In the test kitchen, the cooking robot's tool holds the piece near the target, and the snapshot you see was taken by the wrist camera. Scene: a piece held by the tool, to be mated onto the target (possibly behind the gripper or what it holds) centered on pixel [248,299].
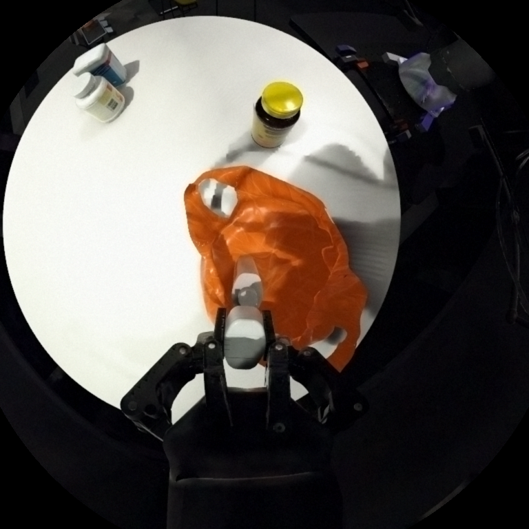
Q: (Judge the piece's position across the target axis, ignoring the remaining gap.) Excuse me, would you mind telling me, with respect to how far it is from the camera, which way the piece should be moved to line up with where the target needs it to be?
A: Nearer the camera
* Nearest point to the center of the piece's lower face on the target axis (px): (250,319)
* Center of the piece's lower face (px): (243,331)
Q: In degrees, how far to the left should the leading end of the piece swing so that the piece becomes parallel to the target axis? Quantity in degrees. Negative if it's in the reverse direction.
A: 0
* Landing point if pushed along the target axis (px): (242,309)
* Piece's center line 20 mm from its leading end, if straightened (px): (244,345)
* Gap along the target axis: 39 mm
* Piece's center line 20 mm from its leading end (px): (244,346)
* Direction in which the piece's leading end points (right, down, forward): [-0.12, -0.26, 0.96]
